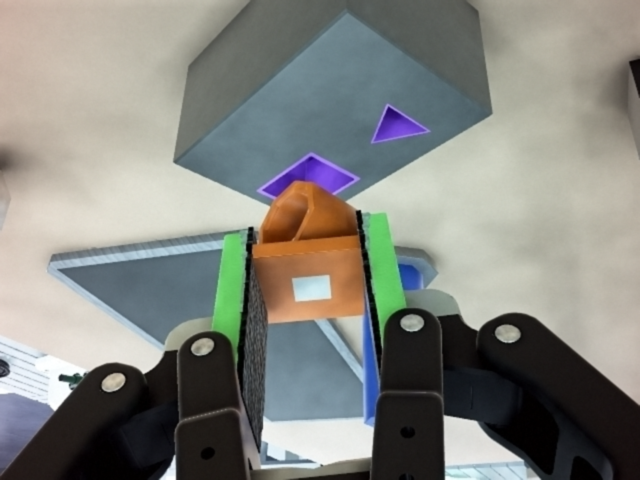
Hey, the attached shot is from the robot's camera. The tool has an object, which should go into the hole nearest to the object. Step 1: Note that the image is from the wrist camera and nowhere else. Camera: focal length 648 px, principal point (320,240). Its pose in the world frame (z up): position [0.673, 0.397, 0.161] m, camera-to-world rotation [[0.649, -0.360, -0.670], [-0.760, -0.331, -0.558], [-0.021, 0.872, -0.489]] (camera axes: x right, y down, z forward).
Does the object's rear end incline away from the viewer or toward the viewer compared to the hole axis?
Toward

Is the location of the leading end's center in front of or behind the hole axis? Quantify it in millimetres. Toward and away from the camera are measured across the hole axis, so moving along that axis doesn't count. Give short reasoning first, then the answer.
Leading end at (306,204), hole at (307,184)
Gap along the axis ≈ 12.9 mm
Pushed straight in, it lands at (308,169)
Its miss has a component of 15.5 px toward the viewer
Scale that way ≈ 1.78 px/mm
Offset = 15.5 / 1.78 = 8.7 mm
Answer: 8.7 mm in front

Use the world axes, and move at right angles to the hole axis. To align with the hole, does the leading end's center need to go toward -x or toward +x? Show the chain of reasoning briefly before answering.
Move to the right ≈ 0.0 mm, along [0.62, -0.78, 0.00]
Move away from the viewer ≈ 8.7 mm, along [-0.78, -0.62, 0.00]
x: 0.0 × 0.62 + 8.7 × -0.78 = -6.8 mm
Answer: -x

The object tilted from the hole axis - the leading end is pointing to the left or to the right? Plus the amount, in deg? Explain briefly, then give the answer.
Leading end at (306,204)
30 mm back along its center line: (311,278)
If it were straight, that would be at (303,293)
The difference has a component of 7.3 px to the right
At about 3.6 px/mm, that's 7.3 / 3.6 = 2.0 mm
Its rear end leans asin(2.0 / 30) = 4° that way, so its leading end points to the left
Answer: 4 degrees left

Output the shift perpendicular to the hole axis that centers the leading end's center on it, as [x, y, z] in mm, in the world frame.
[-6.8, -5.4, 0.0]

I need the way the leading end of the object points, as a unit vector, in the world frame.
[-0.24, -0.11, -0.96]

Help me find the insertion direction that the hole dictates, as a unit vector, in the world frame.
[0.00, 0.00, -1.00]
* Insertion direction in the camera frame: [0.02, -0.87, 0.49]
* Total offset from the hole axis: 8.7 mm
